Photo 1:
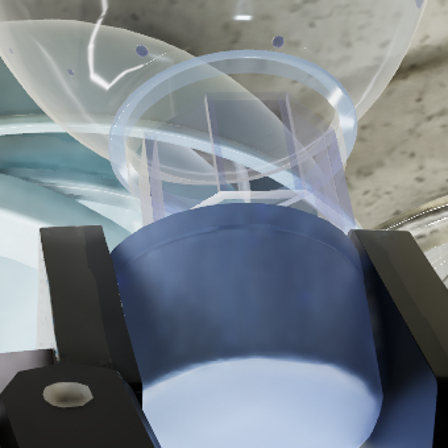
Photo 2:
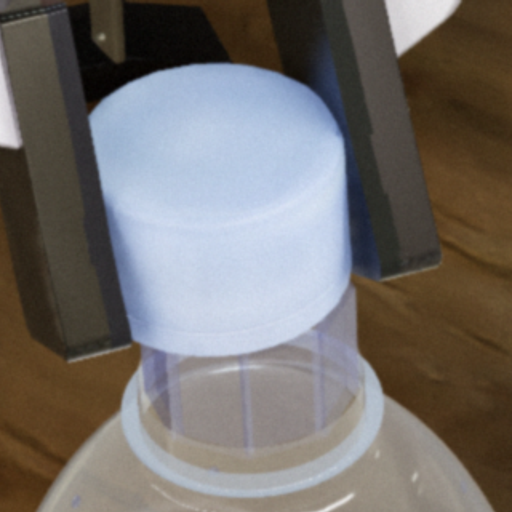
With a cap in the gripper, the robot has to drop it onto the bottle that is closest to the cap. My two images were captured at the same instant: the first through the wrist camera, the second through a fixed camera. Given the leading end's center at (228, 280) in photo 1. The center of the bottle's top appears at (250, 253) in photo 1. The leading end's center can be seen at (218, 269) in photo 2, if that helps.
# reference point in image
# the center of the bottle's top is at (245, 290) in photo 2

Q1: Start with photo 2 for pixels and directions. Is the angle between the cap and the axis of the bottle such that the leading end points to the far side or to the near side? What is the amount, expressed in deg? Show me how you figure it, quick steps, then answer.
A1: Leading end at (218, 269)
10 mm back along its center line: (212, 200)
If it were straight, that would be at (213, 198)
The difference has a component of 1.9 px to the near side
At about 5.41 px/mm, that's 1.9 / 5.41 = 0.4 mm
Its rear end leans asin(0.4 / 10) = 2° that way, so its leading end points to the far side
=> Far side, 2 degrees
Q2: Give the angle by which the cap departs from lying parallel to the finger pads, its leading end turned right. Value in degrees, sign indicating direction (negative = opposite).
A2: +1
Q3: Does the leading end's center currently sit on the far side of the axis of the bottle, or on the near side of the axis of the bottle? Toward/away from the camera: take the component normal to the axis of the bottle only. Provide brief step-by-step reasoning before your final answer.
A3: Photo 2: leading end at (218, 269), bottle at (245, 290)
Photo 1: leading end at (228, 280), bottle at (250, 253)
Let g be the gap along the axis, d the offset away from photo 2's camera, and s the offset to the right in photo 2
s ≈ -3.0 mm
In photo 2 it looks 2.5 mm out along the axis: 0.78 g + 0.62 d = 2.5
In photo 1 it looks 2.7 mm out along the axis: 0.81 g - 0.5 d + 0.31 s = 2.7
Solving: g = 3.9 mm, d = -0.9 mm
=> Near side
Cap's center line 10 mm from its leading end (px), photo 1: (237, 356)
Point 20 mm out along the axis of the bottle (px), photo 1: (274, 403)
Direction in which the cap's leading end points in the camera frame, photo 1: [-0.03, -0.77, 0.63]
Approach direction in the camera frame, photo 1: [-0.05, -0.75, 0.65]
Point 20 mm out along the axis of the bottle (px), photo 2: (237, 147)
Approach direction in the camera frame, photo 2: [-0.01, 0.77, 0.64]
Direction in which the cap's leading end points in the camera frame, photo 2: [0.00, 0.75, 0.66]
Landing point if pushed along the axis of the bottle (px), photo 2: (219, 296)
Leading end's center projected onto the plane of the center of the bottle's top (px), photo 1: (224, 253)
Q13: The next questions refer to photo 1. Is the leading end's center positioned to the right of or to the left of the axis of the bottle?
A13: Left
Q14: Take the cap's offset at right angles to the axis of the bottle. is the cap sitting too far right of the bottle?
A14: no
